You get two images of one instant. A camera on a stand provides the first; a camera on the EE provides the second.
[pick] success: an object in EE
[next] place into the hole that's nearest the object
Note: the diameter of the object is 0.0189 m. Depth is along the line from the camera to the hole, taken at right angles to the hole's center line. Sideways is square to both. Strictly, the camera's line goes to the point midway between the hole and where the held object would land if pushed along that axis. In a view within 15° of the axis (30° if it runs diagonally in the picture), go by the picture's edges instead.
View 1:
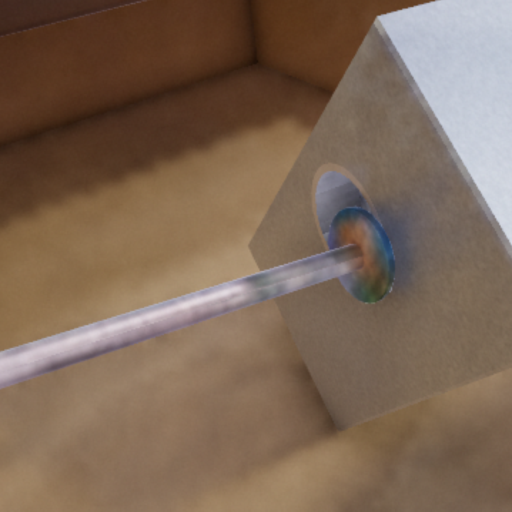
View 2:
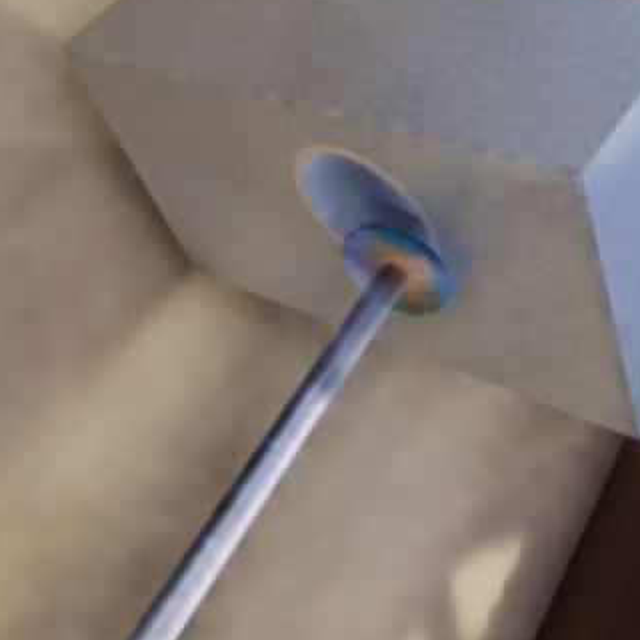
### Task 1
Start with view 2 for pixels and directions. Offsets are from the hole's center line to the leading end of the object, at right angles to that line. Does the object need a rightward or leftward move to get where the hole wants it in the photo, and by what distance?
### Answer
Leftward, 9 mm

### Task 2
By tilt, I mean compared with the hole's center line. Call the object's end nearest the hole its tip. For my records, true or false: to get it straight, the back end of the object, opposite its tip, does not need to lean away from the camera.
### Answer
False

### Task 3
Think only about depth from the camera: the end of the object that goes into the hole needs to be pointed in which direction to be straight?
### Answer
Toward the camera

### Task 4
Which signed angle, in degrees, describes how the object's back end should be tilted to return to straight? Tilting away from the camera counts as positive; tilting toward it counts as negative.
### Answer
+8°

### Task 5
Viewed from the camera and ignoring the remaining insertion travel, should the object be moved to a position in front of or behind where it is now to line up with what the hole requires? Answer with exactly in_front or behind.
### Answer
in_front

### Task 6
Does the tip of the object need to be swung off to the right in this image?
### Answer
Yes.
